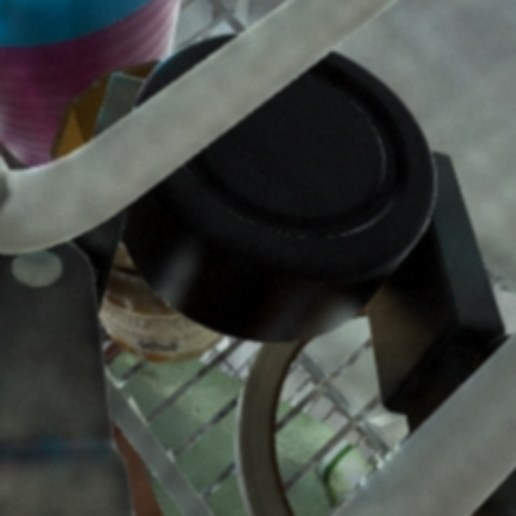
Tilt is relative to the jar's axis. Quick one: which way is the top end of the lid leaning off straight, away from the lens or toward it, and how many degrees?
Away from the lens, 14°
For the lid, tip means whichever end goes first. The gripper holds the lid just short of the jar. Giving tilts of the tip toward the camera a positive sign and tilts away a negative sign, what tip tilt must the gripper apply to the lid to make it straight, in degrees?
-14°
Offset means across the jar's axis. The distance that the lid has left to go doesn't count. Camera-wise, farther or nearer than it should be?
Nearer
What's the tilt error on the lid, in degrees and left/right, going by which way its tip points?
10° left
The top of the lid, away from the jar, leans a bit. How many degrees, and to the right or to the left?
10° to the right
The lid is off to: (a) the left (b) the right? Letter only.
b
